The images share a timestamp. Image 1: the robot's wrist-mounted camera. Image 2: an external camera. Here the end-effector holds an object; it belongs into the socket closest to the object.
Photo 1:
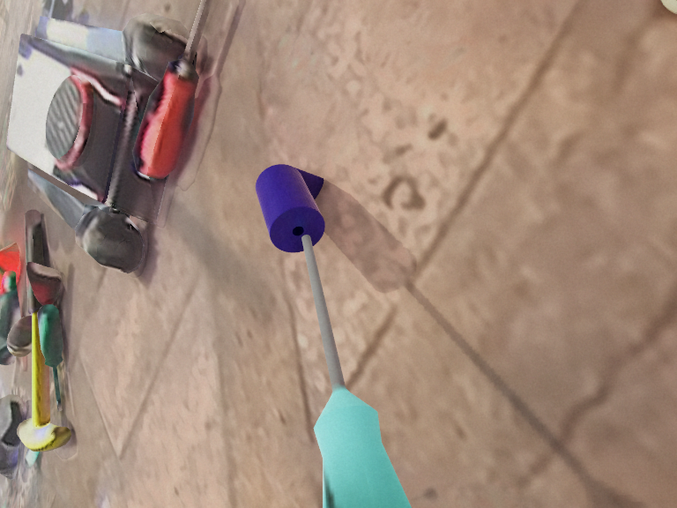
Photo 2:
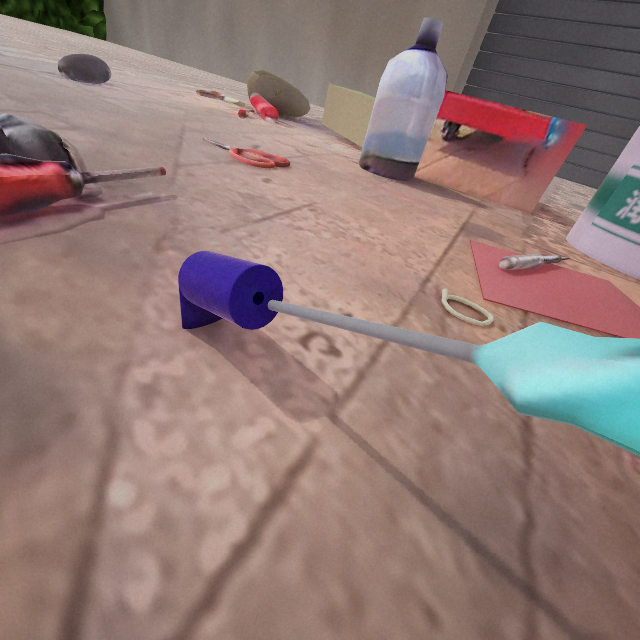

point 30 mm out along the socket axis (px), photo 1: (311, 264)
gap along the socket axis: 8.1 mm
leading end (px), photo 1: (306, 238)
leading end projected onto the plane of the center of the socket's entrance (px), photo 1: (302, 230)
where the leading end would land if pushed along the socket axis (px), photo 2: (261, 301)
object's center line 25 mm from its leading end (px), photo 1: (312, 267)
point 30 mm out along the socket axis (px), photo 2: (300, 313)
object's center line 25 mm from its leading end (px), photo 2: (306, 313)
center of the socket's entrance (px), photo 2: (258, 298)
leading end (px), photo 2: (272, 304)
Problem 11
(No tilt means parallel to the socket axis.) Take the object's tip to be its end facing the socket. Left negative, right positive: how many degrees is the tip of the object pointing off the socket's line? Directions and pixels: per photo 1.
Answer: 7°
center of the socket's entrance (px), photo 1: (298, 231)
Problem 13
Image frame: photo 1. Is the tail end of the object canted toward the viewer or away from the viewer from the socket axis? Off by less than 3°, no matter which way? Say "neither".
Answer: toward
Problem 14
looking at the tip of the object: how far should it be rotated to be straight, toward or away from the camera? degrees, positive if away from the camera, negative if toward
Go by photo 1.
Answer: -4°
